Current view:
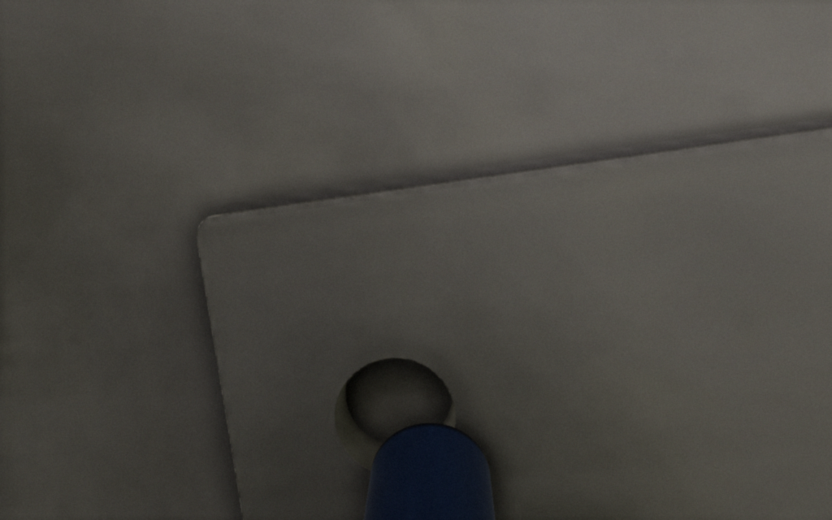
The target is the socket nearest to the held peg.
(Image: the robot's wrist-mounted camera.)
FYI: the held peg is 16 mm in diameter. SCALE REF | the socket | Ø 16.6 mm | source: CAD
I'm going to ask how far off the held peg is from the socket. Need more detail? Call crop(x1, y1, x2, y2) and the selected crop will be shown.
crop(250, 150, 620, 520)
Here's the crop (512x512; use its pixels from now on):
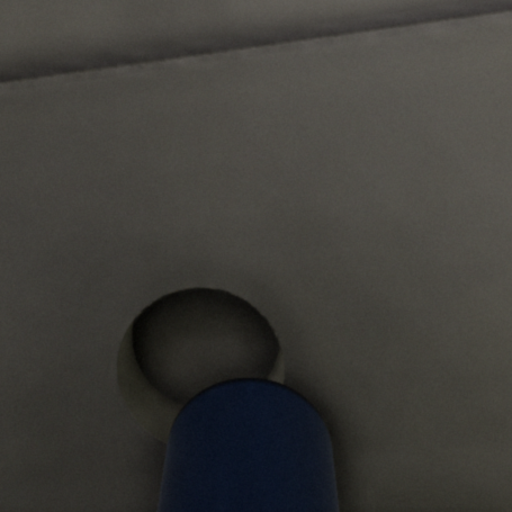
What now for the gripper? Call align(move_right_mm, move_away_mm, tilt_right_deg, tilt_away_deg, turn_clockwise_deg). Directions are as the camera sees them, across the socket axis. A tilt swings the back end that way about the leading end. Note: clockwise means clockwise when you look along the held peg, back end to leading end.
align(-5.4, -6.1, 0, -11, 0)
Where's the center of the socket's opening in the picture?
(200, 370)
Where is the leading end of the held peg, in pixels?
(249, 449)
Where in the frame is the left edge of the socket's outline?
(117, 363)
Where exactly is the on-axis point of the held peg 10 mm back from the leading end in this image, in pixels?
(248, 509)
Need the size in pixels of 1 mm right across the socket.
9.9
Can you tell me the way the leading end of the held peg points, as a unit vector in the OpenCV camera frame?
[0.03, -0.28, 0.96]
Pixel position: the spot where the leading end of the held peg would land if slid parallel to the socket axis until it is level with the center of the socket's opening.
(249, 432)
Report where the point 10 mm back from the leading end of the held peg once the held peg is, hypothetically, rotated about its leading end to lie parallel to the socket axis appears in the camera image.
(249, 489)
